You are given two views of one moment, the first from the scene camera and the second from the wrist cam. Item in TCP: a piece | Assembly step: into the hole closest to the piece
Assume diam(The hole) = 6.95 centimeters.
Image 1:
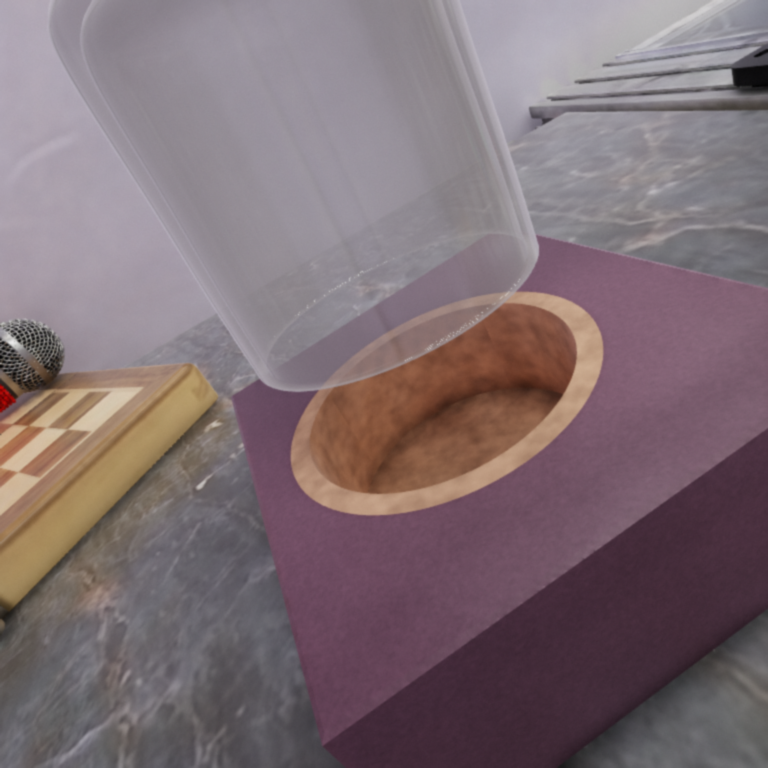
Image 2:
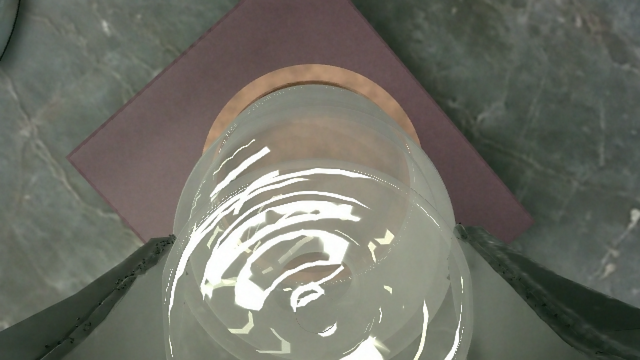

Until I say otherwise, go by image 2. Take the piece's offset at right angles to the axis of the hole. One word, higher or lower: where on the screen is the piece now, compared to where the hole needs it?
lower
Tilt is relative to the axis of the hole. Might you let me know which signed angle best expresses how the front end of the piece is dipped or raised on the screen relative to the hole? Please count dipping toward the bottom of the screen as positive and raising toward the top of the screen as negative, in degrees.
-4°
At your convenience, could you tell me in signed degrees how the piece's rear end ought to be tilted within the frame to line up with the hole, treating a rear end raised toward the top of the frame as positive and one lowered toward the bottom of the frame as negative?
+4°
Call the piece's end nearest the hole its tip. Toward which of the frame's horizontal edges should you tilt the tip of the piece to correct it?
Toward the bottom edge
